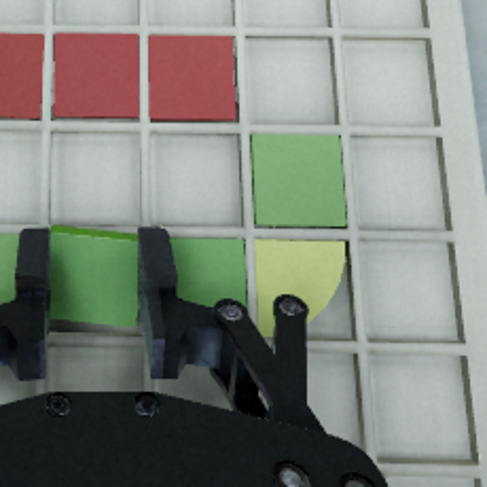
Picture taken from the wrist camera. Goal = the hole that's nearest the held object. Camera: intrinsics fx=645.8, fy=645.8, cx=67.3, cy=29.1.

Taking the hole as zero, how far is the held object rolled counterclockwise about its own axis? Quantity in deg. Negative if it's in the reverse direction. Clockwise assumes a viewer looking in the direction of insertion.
-6
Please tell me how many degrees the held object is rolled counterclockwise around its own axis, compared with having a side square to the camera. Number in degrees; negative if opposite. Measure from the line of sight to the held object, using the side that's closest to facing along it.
-10
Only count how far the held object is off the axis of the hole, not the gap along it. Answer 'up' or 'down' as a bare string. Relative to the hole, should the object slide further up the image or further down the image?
down
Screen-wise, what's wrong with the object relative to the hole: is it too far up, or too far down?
It's too far up on the screen.
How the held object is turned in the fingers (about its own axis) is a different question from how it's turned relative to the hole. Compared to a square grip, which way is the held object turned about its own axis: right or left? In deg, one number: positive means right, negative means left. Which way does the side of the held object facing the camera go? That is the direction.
7
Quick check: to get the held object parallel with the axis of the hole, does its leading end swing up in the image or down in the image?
Down
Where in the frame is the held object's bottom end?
(93, 272)
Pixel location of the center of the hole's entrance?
(95, 285)
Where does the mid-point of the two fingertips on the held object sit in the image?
(93, 260)
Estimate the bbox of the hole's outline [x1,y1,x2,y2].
[46, 234, 143, 337]
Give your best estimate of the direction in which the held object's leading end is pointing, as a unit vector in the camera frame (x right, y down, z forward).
[0.00, -0.24, 0.97]
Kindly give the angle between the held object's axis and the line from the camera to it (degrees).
34
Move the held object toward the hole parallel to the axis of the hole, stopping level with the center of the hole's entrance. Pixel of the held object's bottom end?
(92, 267)
